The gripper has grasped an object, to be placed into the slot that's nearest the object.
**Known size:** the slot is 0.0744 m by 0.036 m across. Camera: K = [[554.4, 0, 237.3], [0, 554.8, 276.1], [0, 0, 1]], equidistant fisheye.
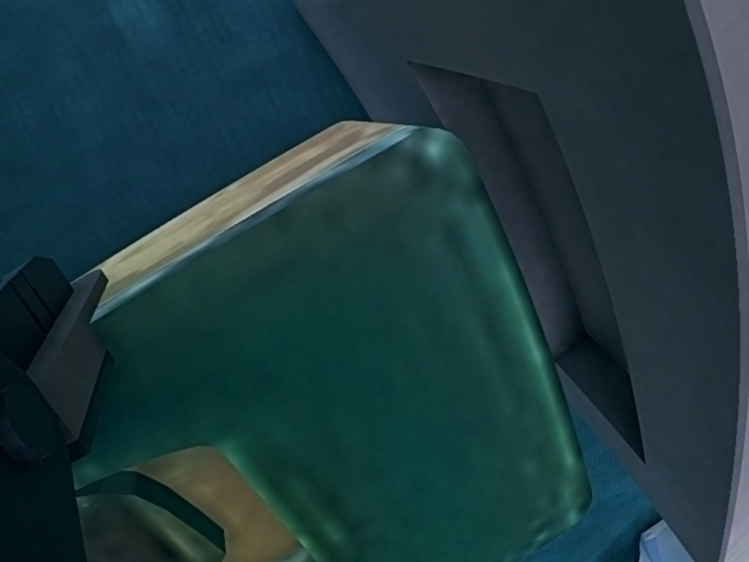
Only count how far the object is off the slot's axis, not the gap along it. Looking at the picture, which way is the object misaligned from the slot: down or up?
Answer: Up
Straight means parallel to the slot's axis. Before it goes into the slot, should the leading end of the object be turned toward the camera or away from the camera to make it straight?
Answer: toward
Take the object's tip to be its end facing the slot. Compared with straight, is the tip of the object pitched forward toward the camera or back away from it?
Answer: The tip is pitched back away from the camera.
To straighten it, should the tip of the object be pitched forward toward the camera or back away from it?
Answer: The tip should be pitched forward toward the camera.
